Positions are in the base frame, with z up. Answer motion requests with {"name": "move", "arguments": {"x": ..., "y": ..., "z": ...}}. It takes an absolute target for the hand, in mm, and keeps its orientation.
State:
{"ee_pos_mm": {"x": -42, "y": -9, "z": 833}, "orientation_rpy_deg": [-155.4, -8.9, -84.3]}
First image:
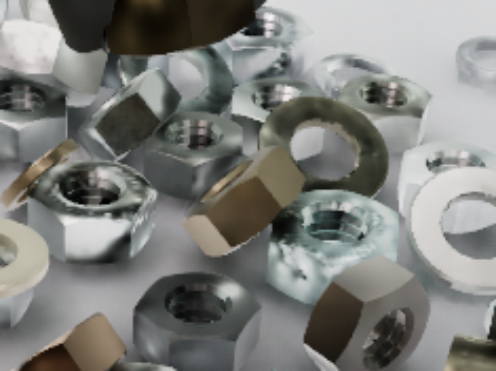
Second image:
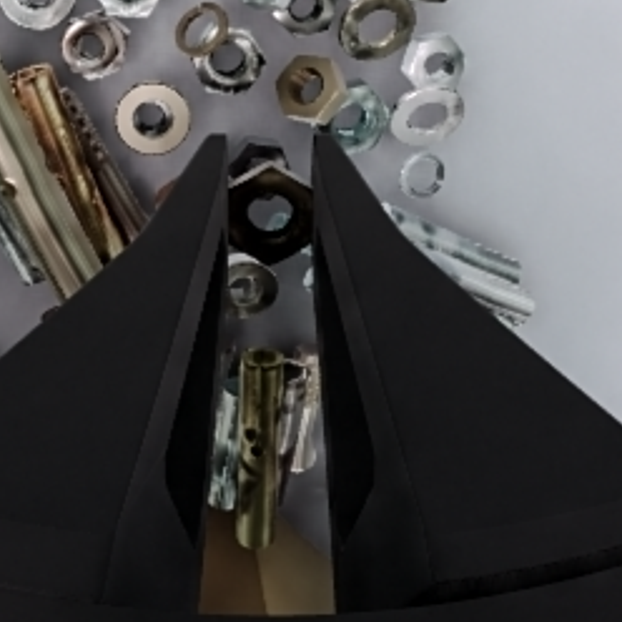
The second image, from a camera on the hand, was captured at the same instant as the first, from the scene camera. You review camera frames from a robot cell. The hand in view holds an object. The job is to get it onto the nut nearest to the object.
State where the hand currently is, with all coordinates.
{"x": -42, "y": -9, "z": 833}
